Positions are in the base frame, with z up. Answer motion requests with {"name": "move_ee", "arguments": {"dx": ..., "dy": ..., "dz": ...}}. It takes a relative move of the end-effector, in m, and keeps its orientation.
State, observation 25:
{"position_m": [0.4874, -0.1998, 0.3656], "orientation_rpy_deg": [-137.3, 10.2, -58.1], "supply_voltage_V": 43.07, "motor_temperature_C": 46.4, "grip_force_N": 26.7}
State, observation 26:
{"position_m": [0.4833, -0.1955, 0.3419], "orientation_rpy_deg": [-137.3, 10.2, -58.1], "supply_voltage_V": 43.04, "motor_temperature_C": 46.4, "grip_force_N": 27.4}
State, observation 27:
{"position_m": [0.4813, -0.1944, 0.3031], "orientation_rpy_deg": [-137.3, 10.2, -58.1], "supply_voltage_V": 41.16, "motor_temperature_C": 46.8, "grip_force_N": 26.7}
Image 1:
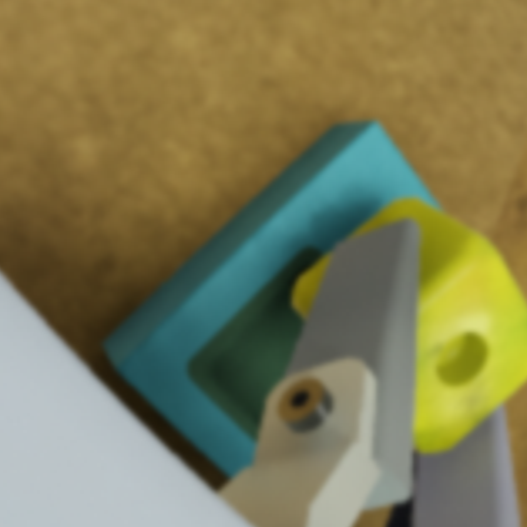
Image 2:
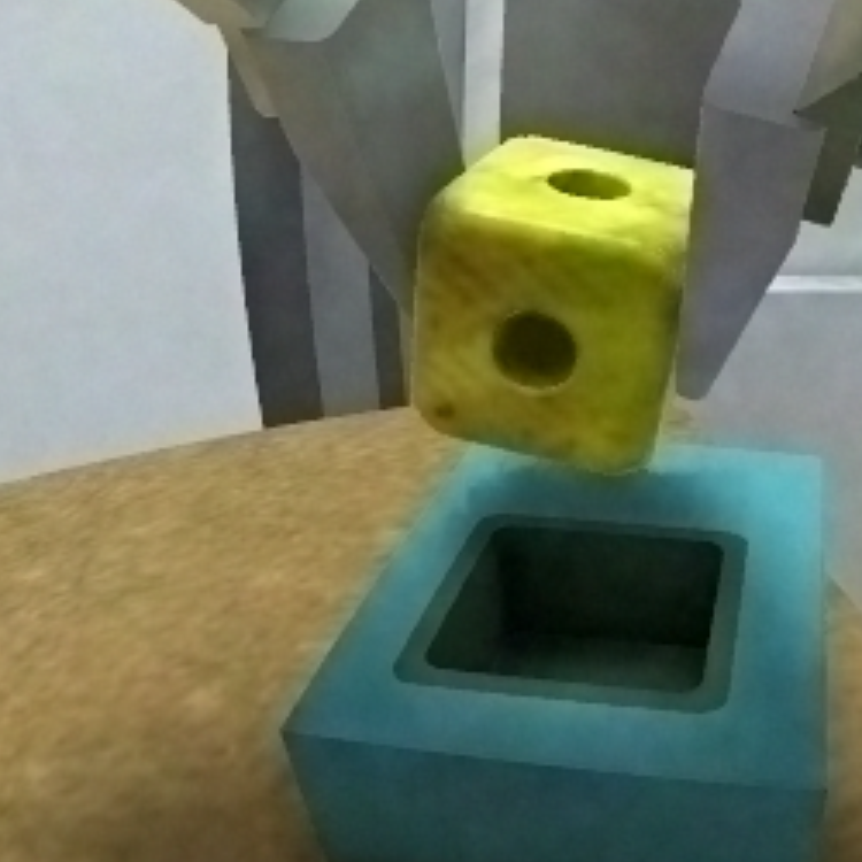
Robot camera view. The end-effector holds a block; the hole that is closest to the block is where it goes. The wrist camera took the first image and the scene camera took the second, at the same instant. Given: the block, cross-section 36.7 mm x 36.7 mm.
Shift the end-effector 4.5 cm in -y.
{"name": "move_ee", "arguments": {"dx": 0.0000, "dy": -0.0450, "dz": 0.0000}}
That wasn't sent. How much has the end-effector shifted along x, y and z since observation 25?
[-0.0061, 0.0054, -0.0625]
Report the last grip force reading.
26.7 N
